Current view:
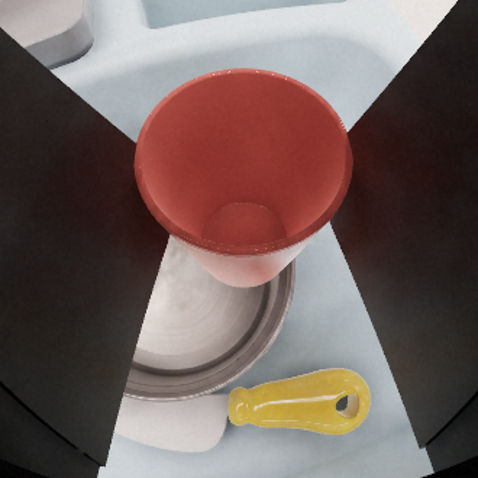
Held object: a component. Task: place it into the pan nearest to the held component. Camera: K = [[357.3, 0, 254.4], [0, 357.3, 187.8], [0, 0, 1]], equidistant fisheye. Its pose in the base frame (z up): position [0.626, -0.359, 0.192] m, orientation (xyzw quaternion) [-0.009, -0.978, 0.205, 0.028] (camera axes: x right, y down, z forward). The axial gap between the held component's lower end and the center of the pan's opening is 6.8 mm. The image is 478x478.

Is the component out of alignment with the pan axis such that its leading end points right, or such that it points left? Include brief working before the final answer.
Leading end at x=244, y=242
50 mm back along its center line: x=243, y=167
If it were straight, that would be at x=249, y=179
The difference has a component of 6.3 px left
At about 4.83 px/mm, that's 6.3 / 4.83 = 1.3 mm
Its tail end leans asin(1.3 / 50) = 1° that way, so its leading end points right
So: right

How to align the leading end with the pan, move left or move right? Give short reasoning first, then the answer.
Leading end at x=244, y=242, pan at x=154, y=261
Gap along the axis ≈ 6.8 mm
Pushed straight in, it lands at x=243, y=247
Its miss has a component of 88.5 px right
Scale that way ≈ 2.81 px/mm
Offset = 88.5 / 2.81 = 31.5 mm
So: left

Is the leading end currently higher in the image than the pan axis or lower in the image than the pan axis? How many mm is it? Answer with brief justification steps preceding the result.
Leading end at x=244, y=242, pan at x=154, y=261
Gap along the axis ≈ 6.8 mm
Pushed straight in, it lands at x=243, y=247
Its miss has a component of 16.9 px toward the top of the picture
Scale that way ≈ 2.75 px/mm
Offset = 16.9 / 2.75 = 6.1 mm
So: 6.1 mm higher

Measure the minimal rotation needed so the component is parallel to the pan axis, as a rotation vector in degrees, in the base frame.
[-3, -1, 0]

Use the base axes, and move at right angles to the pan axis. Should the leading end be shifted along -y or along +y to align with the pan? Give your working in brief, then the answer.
Move right ≈ -31.5 mm, along [-1.00, 0.03, 0.00]
Move toward the bottom of the picture ≈ 6.1 mm, along [0.03, 1.00, 0.00]
y: -31.5 × 0.03 + 6.1 × 1.0 = 5.2 mm
So: +y

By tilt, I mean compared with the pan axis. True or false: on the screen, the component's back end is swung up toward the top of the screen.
True

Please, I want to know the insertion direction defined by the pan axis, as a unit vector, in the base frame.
[0.00, 0.00, -1.00]
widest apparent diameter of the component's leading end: 92 px
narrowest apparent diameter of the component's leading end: 87 px
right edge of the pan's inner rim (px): x=290, y=264
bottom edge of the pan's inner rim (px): x=149, y=396
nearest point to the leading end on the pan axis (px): x=150, y=257
